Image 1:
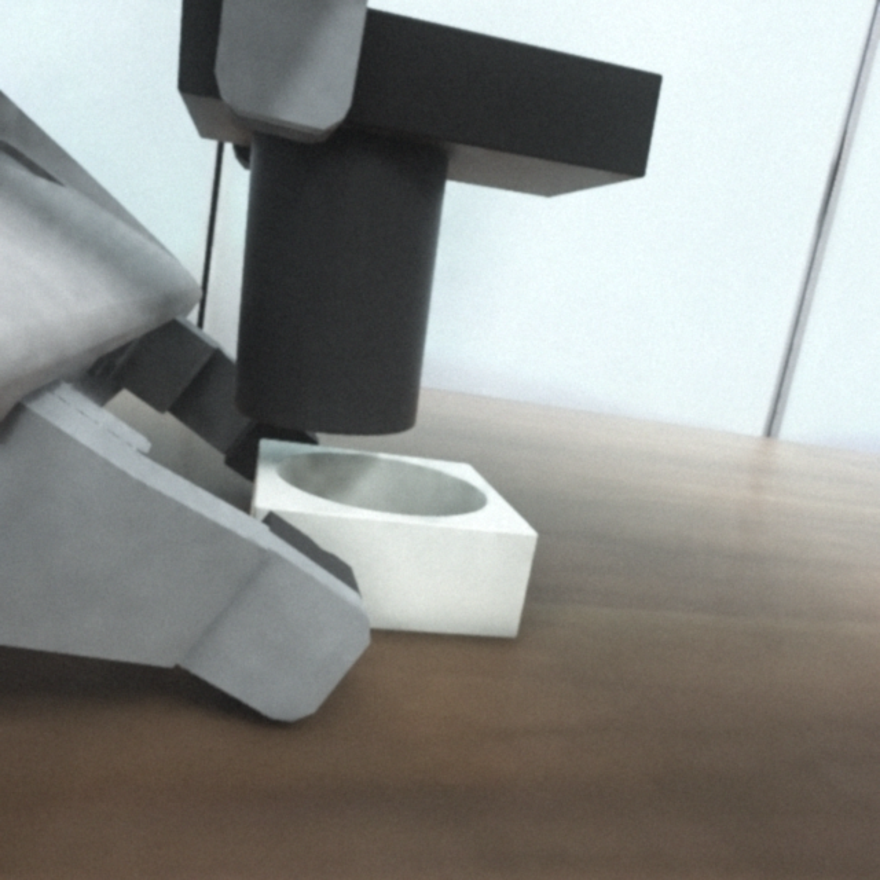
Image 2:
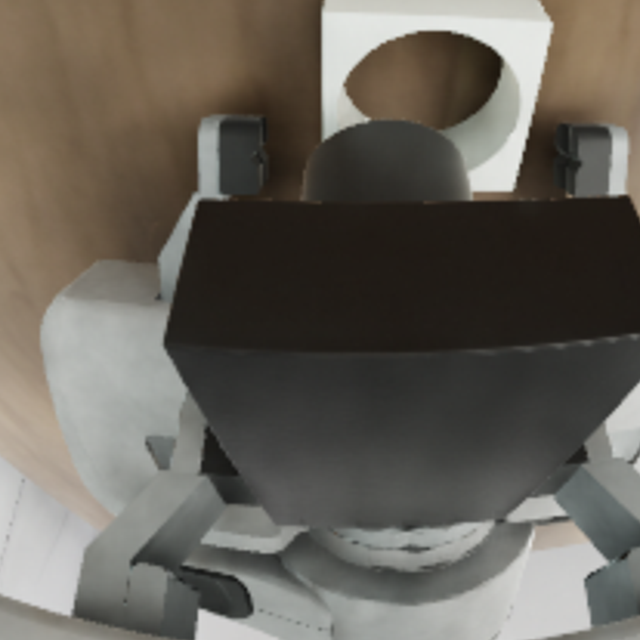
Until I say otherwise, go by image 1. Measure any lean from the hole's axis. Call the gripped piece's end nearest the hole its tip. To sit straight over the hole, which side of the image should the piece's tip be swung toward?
Left
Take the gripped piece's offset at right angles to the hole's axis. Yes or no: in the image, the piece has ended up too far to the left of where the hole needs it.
Yes
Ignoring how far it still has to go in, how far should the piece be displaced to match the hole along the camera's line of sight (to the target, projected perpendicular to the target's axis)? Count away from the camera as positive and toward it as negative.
-7.7 mm
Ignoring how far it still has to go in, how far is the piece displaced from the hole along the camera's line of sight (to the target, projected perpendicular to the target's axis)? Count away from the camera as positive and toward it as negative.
+7.7 mm
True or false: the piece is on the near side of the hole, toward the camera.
False
